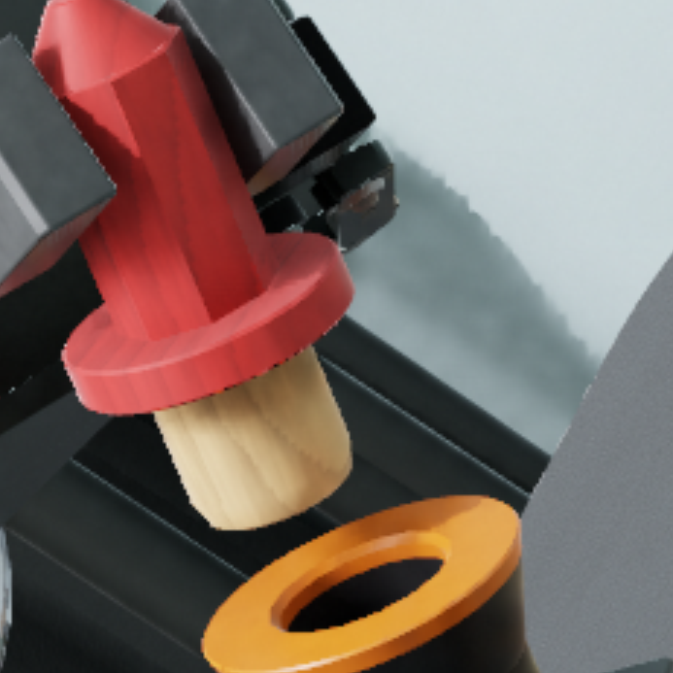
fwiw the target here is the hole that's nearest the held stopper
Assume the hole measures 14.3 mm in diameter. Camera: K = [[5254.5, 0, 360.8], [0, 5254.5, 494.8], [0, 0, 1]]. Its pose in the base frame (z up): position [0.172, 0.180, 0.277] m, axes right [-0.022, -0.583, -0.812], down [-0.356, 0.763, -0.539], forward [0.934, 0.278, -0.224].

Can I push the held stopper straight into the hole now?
Not yet. Move the held stopper 3 mm right and 7 mm closer to the camera. Then slide it straight in.

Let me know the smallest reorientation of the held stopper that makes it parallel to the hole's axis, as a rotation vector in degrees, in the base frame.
[-1, 0, 0]

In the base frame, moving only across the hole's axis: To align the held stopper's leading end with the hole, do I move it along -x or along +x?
-x

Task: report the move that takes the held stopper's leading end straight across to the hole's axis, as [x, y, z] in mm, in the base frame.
[-6.7, -3.3, -2.1]

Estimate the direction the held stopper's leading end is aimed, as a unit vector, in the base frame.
[0.01, 0.55, -0.84]

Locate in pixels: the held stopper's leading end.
(280, 494)

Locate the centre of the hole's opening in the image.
(359, 581)

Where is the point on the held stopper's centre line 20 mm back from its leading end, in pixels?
(189, 278)

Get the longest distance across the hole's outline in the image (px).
181

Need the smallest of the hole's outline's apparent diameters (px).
64

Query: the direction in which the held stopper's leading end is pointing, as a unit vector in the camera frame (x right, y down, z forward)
[0.36, 0.87, 0.35]

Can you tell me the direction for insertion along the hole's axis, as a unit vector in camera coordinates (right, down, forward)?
[0.38, 0.86, 0.34]

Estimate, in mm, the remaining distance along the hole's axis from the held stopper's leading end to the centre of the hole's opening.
7 mm

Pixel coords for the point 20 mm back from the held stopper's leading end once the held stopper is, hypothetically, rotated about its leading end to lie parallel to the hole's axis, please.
(185, 279)

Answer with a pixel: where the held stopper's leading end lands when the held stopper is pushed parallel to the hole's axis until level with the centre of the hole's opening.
(314, 568)
